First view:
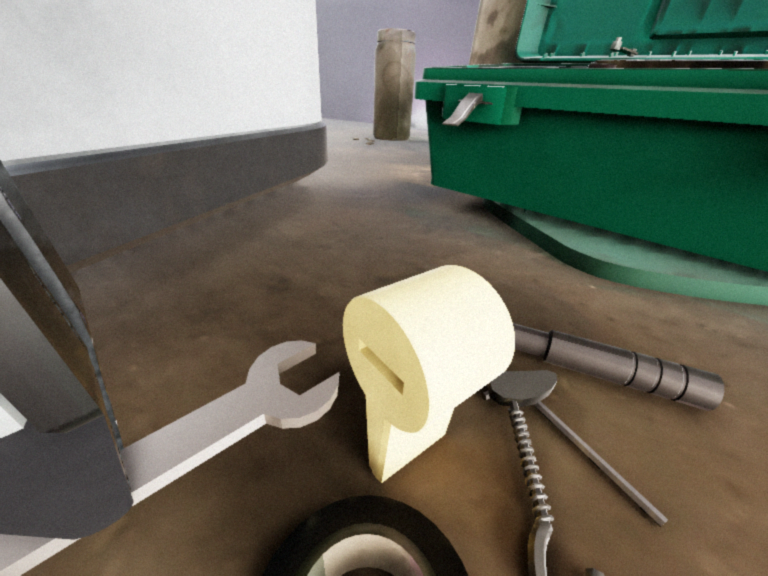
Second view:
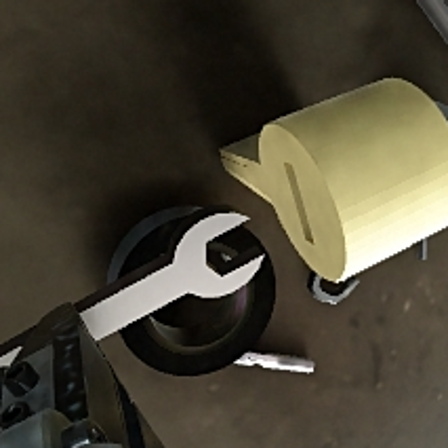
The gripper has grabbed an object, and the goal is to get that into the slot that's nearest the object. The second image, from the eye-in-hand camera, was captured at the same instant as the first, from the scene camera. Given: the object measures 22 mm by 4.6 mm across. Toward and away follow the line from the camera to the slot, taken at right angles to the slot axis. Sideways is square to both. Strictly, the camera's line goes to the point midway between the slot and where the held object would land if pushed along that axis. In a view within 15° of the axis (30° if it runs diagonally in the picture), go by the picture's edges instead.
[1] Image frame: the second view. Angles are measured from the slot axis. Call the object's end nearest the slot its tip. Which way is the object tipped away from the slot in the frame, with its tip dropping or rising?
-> rising

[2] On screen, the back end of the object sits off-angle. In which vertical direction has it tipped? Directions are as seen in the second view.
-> Down

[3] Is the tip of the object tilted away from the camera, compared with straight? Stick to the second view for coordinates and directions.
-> No

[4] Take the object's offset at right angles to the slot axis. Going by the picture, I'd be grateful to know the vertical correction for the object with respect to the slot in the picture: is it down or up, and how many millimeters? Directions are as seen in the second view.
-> Up, 1.6 mm

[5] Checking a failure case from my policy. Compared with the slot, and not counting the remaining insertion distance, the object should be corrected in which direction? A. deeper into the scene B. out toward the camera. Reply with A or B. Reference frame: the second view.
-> A

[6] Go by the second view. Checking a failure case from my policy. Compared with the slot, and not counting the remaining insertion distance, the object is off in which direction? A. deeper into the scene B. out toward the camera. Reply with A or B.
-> B
